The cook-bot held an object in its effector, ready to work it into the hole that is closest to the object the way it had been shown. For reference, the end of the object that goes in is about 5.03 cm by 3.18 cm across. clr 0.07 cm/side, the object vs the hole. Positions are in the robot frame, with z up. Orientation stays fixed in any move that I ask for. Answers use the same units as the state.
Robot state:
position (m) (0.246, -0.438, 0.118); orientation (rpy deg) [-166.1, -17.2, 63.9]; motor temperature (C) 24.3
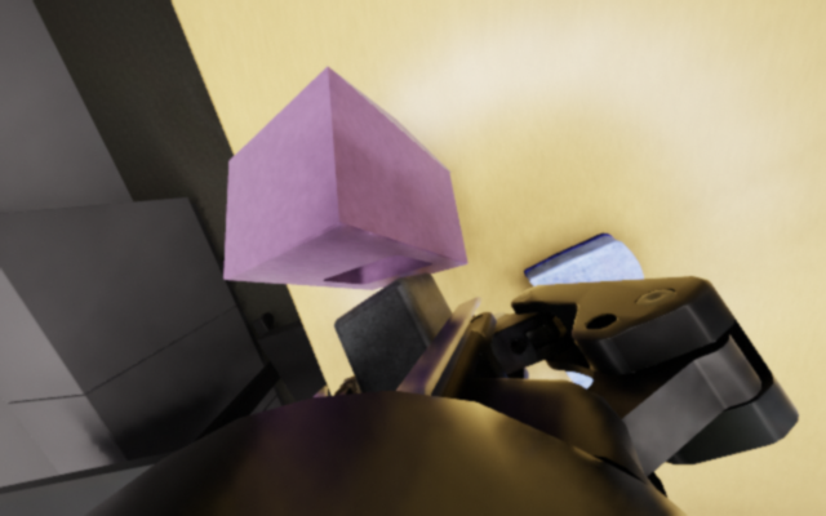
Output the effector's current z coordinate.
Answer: 0.118
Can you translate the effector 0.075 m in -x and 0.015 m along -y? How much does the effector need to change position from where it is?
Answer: (-0.075, -0.015, 0.000)
